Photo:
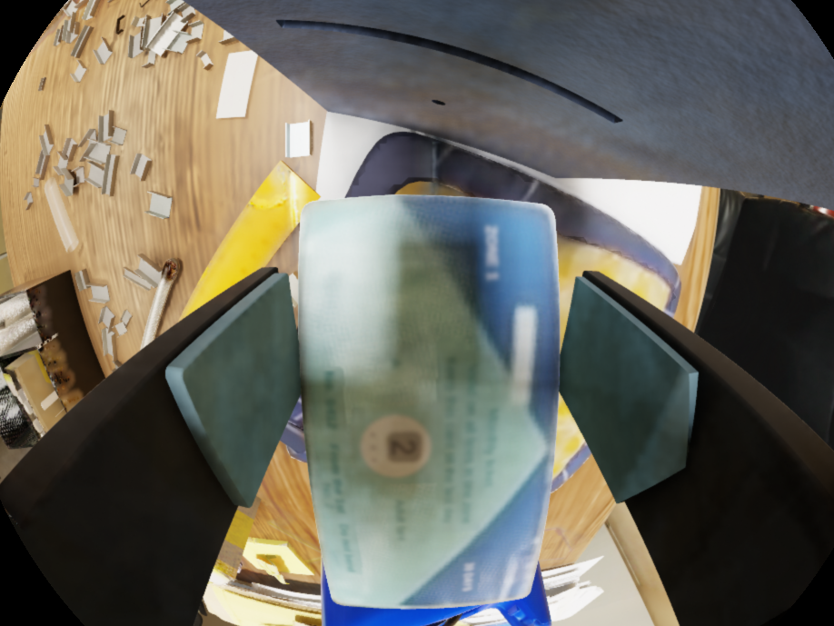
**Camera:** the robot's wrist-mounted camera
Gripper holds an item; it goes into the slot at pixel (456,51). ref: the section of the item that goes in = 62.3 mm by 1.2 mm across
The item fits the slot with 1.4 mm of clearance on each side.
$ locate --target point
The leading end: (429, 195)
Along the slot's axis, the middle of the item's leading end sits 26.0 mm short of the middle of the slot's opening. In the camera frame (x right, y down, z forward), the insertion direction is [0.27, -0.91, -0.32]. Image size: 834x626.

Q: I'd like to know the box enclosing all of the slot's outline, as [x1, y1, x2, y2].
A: [281, 19, 622, 121]
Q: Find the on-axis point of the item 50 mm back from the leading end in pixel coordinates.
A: (430, 409)
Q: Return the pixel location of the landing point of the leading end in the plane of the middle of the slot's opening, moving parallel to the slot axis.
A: (459, 94)
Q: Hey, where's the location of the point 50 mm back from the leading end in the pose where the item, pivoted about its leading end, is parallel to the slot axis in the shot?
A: (381, 373)
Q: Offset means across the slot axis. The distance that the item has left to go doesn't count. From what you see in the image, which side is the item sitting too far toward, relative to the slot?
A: The right
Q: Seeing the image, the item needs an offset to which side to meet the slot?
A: The left
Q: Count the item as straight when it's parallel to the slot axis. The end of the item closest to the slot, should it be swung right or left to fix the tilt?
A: It should be swung right.
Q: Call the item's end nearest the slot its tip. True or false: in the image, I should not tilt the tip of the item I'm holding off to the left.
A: True
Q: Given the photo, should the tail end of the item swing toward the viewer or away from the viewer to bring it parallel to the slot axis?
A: away
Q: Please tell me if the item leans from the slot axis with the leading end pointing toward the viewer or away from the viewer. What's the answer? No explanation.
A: away
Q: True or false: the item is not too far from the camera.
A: False
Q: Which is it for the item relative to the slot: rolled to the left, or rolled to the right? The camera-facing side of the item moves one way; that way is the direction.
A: left
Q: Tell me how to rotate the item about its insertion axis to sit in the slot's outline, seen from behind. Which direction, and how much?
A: Clockwise, 3 degrees
